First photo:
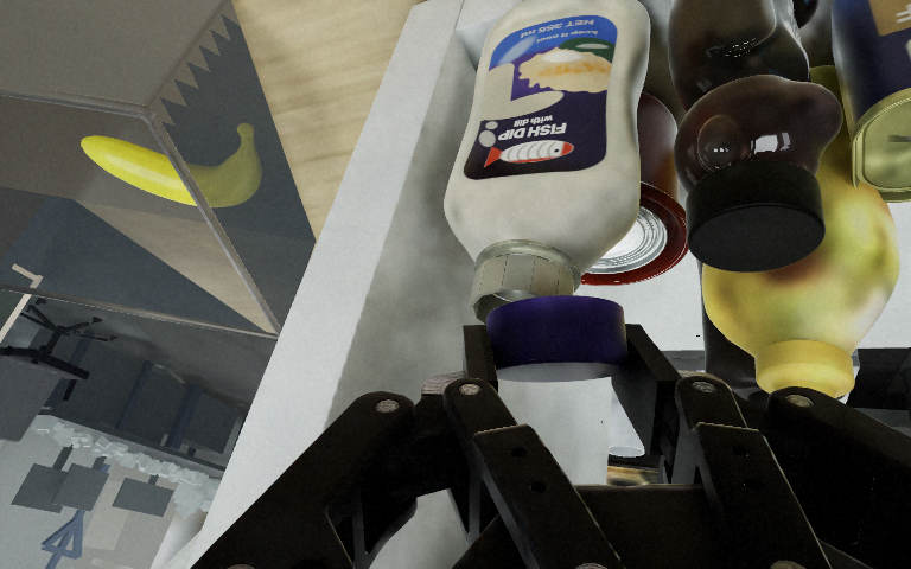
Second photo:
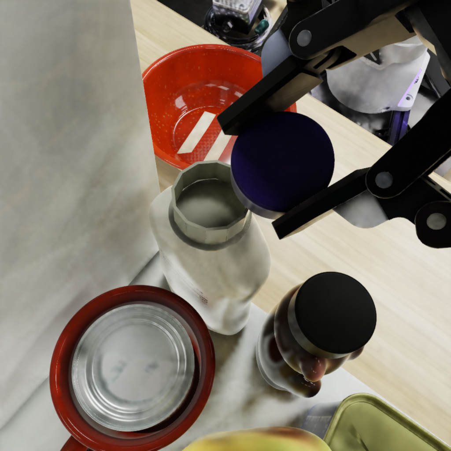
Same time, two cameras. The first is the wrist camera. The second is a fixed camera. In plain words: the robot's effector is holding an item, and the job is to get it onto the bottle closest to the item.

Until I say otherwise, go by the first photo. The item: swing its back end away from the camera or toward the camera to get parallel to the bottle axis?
toward
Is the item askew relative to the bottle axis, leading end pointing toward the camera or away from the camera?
toward
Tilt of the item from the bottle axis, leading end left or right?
left
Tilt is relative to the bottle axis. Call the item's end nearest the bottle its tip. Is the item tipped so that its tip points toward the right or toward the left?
Its tip points toward the left.
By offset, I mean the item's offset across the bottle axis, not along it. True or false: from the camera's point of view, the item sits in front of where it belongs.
True
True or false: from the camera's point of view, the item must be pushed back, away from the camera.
True
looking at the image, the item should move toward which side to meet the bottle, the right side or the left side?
the left side
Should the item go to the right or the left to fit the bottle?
It should go to the left.
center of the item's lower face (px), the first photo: x=552, y=314
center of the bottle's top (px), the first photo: x=519, y=316
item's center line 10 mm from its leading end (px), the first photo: x=554, y=347
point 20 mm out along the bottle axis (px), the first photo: x=511, y=368
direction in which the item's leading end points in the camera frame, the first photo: [-0.01, -0.95, 0.30]
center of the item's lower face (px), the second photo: x=278, y=172
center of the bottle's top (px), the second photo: x=211, y=193
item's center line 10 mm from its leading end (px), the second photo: x=281, y=165
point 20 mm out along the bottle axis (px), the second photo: x=213, y=169
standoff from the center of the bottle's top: 12 mm
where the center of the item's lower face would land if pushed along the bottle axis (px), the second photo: x=274, y=186
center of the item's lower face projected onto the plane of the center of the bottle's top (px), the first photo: x=556, y=281
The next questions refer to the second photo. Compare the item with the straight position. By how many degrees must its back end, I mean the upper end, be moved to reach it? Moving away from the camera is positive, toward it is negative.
+17°
